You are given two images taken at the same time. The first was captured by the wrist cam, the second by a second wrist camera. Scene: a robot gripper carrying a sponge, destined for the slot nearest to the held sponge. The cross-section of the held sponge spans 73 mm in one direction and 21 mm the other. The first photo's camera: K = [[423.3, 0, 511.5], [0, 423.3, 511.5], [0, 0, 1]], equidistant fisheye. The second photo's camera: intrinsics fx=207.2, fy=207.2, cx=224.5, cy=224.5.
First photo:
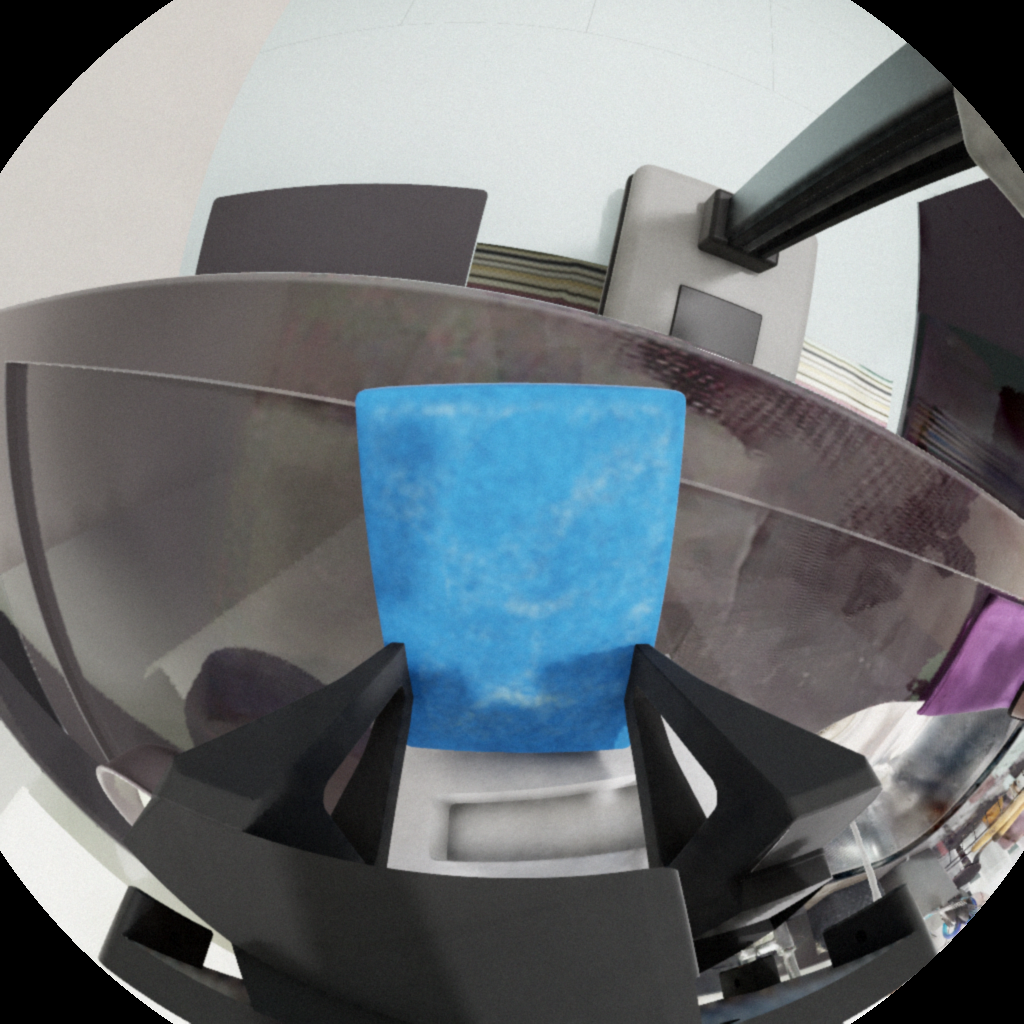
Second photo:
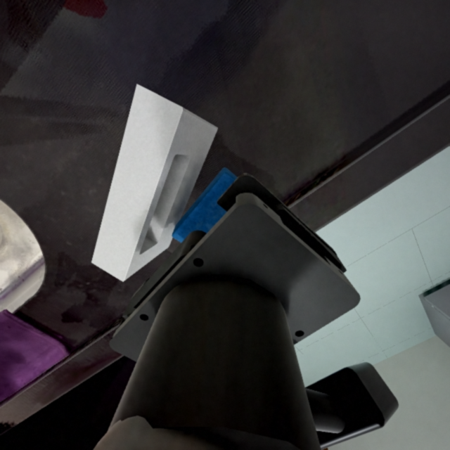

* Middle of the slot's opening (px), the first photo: (541,823)
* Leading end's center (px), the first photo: (518,732)
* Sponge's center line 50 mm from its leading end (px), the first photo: (519,607)
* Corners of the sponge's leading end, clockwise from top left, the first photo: (417,706), (619,708), (630,750), (405,748)
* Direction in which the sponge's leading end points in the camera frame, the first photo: [0.00, 0.95, 0.32]
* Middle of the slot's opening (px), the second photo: (164,206)
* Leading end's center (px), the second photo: (196,201)
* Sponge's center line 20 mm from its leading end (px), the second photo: (215,215)
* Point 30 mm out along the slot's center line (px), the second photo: (200,226)
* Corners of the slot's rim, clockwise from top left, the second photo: (174,154), (191,155), (157,243), (138,255)
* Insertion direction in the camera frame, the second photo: [-0.87, -0.48, 0.08]
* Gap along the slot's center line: 12 mm
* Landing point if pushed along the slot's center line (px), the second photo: (184,195)
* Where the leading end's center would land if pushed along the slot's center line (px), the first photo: (526,743)

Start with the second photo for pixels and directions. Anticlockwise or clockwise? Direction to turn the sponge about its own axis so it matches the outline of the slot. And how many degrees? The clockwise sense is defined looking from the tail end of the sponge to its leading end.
Clockwise, 1°

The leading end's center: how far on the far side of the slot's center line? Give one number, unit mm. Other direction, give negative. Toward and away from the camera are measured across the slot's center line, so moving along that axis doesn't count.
27

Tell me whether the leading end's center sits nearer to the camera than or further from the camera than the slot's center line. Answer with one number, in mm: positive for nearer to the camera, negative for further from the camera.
-27

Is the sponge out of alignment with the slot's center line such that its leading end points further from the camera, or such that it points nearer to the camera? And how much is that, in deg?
Nearer, 24°

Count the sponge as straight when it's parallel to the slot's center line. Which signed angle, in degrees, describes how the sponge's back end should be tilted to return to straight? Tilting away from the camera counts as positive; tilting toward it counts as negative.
-24°

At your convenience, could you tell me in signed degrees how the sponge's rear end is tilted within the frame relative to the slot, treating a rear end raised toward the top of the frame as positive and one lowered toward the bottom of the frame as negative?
-7°

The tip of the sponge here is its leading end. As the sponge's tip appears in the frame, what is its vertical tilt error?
Tip tilted up

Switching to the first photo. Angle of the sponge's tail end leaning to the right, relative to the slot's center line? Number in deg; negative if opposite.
15

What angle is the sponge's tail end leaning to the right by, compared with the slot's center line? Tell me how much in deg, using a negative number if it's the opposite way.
15
